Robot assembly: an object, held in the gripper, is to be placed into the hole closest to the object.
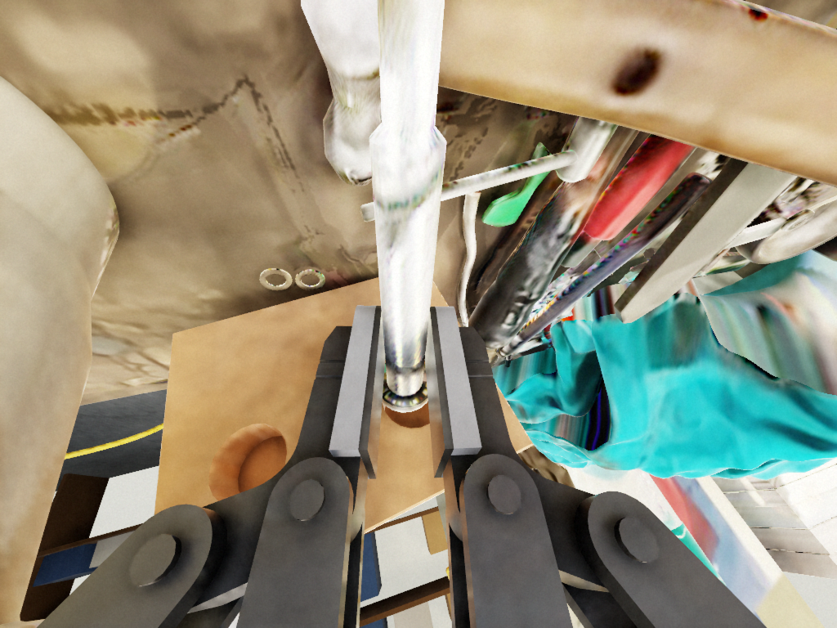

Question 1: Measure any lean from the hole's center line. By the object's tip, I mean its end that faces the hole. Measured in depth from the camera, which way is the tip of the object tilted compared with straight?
Toward the camera

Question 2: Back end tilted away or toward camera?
away

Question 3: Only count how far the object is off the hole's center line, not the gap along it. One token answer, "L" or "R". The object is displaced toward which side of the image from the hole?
L

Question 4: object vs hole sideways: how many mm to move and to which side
3 mm, right

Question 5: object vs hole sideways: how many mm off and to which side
3 mm, left
